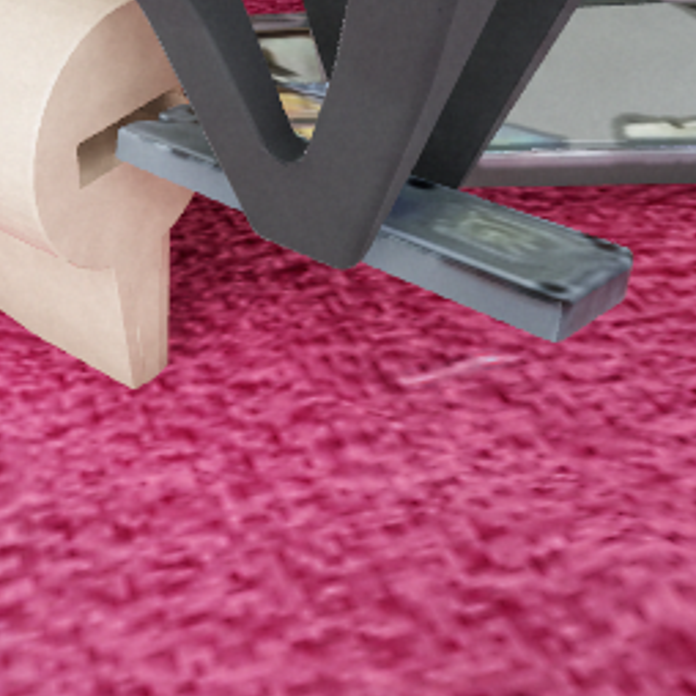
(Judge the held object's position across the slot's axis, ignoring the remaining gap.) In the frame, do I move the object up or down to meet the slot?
down
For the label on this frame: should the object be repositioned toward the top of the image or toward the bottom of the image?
Bottom
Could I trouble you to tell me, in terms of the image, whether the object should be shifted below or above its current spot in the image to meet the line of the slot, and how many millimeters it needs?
Below, 2 mm
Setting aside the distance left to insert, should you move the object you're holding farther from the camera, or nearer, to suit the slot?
Farther
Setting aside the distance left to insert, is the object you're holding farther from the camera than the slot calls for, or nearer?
Nearer
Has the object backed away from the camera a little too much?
No
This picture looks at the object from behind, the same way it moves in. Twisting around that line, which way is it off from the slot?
Clockwise.
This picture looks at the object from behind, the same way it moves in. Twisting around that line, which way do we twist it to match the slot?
Counterclockwise.
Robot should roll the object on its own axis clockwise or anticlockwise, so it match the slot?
anticlockwise
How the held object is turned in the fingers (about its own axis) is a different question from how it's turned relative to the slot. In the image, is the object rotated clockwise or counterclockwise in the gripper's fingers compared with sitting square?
clockwise
